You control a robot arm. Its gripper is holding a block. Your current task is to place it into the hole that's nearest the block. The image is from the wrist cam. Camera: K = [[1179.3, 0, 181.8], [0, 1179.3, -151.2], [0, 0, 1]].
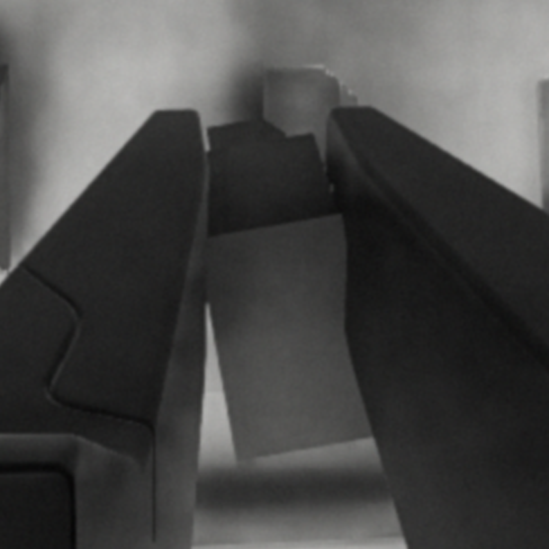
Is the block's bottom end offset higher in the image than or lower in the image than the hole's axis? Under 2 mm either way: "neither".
lower
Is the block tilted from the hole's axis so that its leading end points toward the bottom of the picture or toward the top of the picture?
up
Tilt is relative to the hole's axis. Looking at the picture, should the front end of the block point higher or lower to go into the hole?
lower
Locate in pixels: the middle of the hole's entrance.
(309, 152)
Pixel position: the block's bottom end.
(256, 193)
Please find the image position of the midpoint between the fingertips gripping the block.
(245, 164)
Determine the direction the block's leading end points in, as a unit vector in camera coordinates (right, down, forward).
[-0.04, -0.19, 0.98]
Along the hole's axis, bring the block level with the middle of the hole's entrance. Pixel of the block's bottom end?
(254, 187)
